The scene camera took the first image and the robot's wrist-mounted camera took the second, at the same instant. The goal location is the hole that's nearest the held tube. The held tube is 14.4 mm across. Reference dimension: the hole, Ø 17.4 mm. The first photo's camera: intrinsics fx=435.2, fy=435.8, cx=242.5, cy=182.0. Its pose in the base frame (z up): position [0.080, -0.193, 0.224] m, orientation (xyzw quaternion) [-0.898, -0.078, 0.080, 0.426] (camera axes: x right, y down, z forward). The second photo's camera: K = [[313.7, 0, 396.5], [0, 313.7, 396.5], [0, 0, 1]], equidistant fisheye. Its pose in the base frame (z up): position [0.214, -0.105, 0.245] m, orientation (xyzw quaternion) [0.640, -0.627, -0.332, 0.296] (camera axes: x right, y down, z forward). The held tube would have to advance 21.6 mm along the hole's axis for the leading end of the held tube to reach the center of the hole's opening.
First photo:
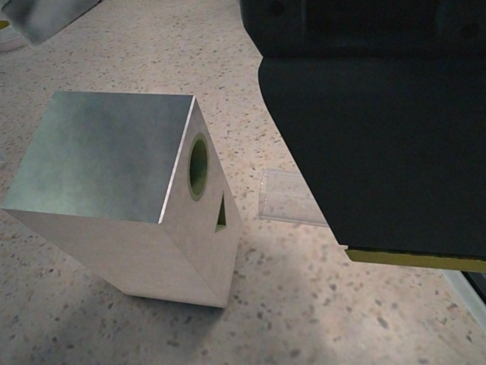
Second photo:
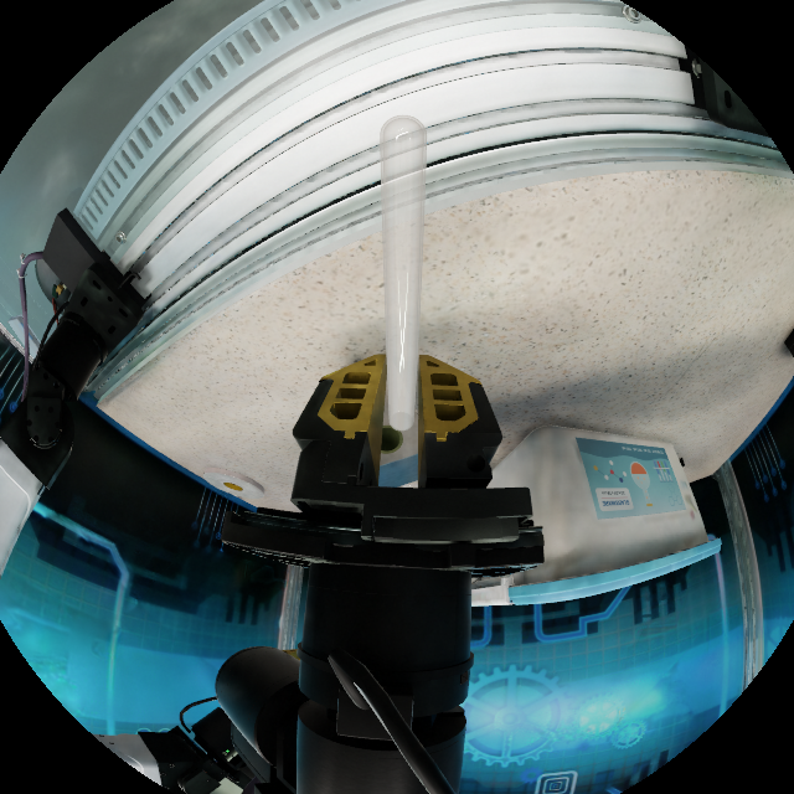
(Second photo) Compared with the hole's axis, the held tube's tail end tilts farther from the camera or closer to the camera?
farther
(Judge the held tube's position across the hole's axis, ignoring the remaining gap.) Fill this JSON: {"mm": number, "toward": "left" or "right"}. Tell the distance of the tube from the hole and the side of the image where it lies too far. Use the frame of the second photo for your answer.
{"mm": 9.4, "toward": "right"}
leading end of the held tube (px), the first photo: (262, 193)
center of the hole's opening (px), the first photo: (199, 167)
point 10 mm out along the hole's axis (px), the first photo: (230, 169)
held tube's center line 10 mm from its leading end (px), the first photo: (298, 197)
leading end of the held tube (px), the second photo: (401, 421)
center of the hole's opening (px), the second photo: (386, 439)
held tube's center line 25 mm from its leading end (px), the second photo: (401, 392)
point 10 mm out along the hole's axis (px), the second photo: (386, 431)
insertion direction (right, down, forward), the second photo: [0.01, 0.61, 0.80]
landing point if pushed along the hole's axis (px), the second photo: (401, 439)
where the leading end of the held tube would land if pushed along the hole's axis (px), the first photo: (190, 187)
